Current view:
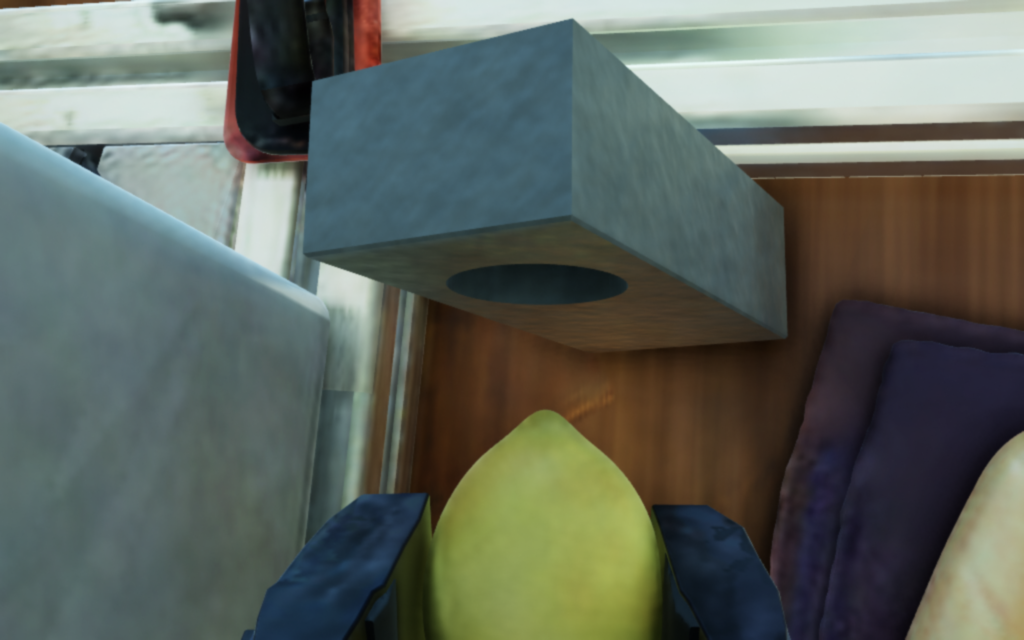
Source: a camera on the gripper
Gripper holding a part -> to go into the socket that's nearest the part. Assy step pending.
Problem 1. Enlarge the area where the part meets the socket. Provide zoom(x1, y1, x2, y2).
zoom(260, 120, 780, 640)
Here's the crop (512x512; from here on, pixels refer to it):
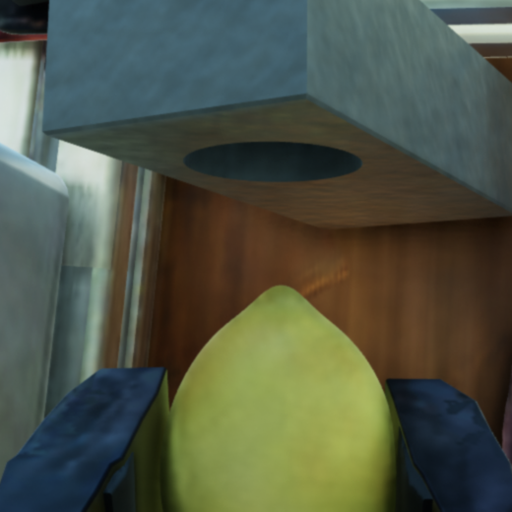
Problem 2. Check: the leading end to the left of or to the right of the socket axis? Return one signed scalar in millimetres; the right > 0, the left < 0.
2
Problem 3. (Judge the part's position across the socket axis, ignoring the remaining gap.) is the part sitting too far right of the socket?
yes
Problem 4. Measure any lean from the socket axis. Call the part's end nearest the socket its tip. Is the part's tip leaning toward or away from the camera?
It's leaning away from the camera.
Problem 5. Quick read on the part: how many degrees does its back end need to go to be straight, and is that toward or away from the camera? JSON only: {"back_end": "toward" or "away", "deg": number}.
{"back_end": "away", "deg": 12}
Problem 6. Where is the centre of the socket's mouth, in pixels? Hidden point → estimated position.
[273, 163]
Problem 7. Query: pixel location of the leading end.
[281, 286]
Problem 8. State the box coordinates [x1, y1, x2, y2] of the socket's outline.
[183, 141, 362, 181]
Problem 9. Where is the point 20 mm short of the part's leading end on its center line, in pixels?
[280, 394]
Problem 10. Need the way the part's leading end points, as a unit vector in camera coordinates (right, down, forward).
[0.02, -0.92, 0.39]
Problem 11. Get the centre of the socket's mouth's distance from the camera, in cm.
20.4 cm
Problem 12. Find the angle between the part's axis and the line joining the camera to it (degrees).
71
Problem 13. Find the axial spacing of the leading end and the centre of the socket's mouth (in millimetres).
23
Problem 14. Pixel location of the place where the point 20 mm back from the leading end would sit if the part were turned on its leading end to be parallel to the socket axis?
[280, 397]
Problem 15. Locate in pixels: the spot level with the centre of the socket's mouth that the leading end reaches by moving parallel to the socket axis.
[282, 163]
